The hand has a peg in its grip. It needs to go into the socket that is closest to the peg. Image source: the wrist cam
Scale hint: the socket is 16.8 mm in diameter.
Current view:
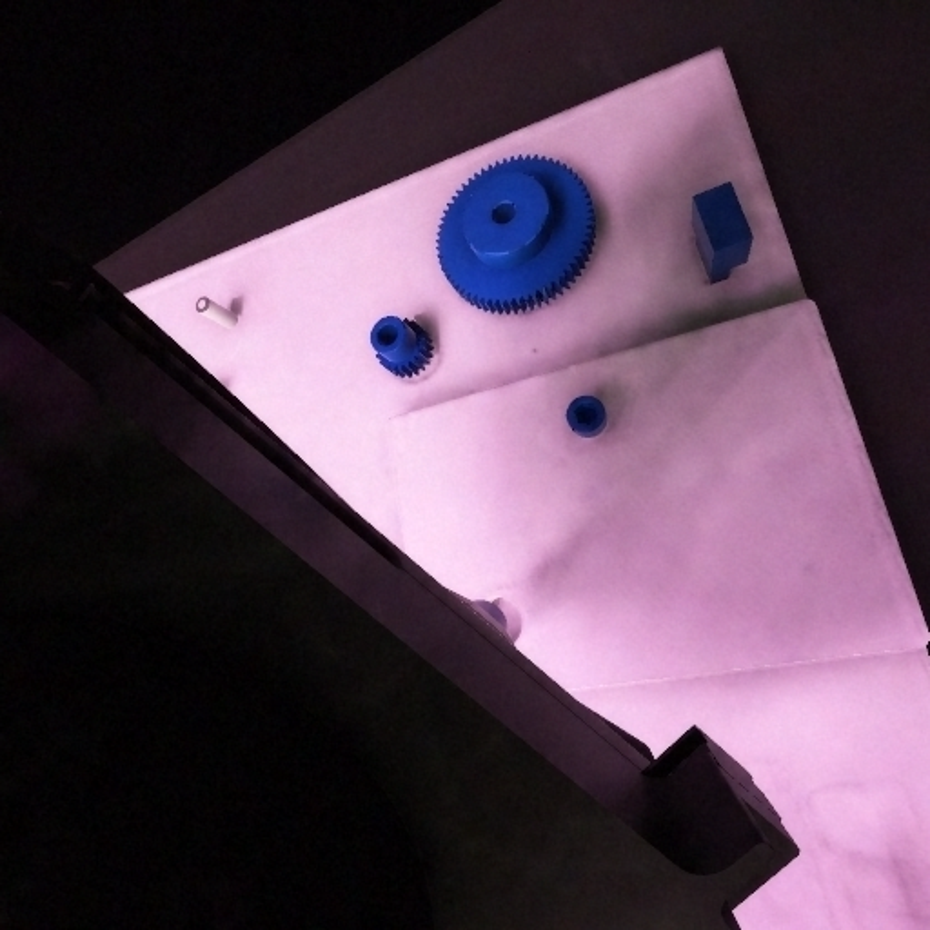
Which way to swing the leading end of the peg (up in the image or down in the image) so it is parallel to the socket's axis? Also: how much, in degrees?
Unclear from this view: somewhere between 0.0° and 32.0° down. I'd look again from closer, or from another side.

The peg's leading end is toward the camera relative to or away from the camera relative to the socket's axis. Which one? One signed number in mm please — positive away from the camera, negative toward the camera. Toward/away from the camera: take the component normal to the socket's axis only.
-3

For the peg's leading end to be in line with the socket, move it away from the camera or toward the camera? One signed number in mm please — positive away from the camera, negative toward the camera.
3

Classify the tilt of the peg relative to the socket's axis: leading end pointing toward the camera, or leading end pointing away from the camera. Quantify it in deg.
Unclear from this view: probably between 8.0° toward and 25.0° away. A closer look or another angle would help.
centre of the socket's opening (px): (497, 622)
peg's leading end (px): (481, 625)
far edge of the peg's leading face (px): (456, 633)
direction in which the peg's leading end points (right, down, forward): [0.20, 0.00, 0.98]
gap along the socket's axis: 27 mm
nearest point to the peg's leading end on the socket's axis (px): (471, 629)
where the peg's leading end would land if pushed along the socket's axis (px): (506, 618)
